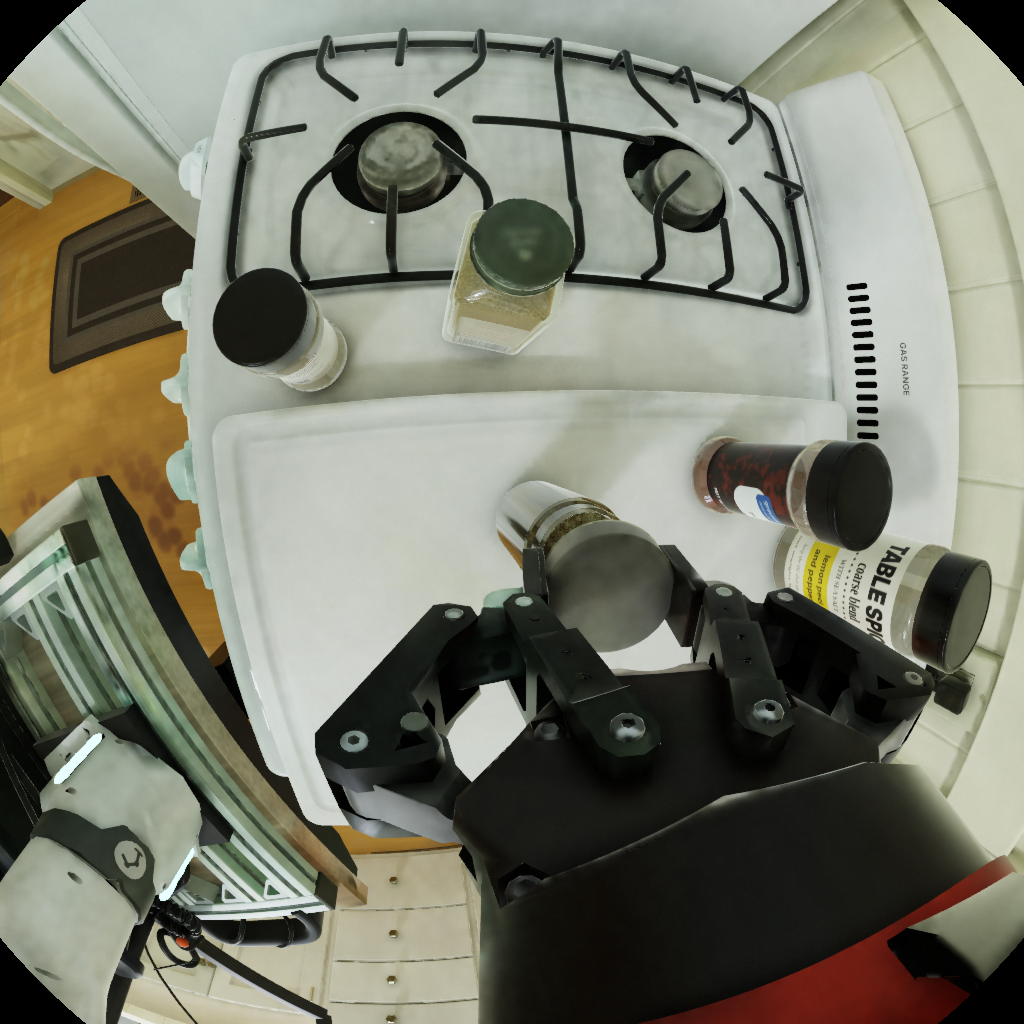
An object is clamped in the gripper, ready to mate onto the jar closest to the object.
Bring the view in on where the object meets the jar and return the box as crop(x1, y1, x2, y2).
crop(480, 480, 680, 680)
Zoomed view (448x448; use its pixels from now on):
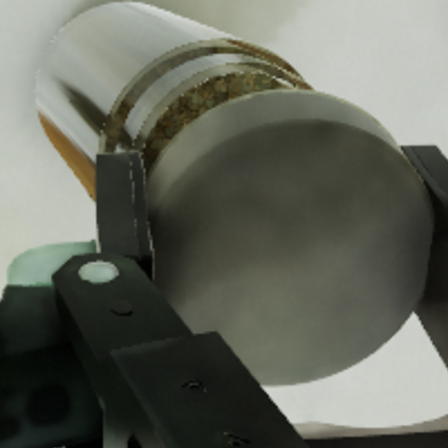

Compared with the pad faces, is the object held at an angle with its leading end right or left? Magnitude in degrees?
0°

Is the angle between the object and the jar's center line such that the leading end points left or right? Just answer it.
Right

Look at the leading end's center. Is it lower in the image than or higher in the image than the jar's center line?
Lower

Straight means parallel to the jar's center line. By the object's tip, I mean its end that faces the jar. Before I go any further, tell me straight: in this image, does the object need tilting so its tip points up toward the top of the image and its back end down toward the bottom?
No

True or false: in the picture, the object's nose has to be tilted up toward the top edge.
False
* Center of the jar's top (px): [240, 177]
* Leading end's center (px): [277, 223]
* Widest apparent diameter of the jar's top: 233 px
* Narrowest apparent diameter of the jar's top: 208 px
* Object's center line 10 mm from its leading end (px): [289, 253]
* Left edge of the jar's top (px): [125, 184]
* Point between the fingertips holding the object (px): [263, 200]
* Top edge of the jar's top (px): [244, 61]
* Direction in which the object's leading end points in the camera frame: [0.00, -0.31, 0.95]
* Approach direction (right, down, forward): [-0.19, -0.16, 0.97]
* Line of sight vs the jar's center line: 25°

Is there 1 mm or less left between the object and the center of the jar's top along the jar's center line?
No
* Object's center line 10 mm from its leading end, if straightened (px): [301, 243]
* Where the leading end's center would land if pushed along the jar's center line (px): [248, 201]
